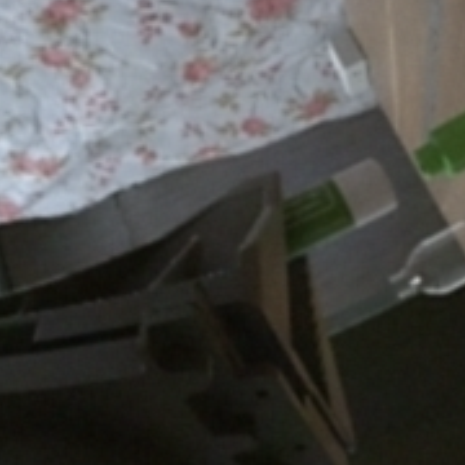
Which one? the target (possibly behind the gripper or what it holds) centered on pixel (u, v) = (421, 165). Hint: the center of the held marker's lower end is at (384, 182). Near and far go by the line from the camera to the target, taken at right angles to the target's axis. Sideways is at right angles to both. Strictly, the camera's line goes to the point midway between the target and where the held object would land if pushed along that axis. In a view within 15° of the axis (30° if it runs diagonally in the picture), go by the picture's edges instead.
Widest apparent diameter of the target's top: 34 px
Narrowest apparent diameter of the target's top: 5 px
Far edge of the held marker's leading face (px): (379, 184)
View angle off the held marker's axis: 79.4°
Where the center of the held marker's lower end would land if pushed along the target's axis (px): (420, 163)
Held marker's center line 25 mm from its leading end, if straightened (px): (309, 218)
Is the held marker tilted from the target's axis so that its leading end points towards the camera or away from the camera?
Away
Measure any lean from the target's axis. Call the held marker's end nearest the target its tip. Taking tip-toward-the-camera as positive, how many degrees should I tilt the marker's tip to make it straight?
6.4 degrees
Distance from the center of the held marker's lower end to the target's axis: 0.8 mm
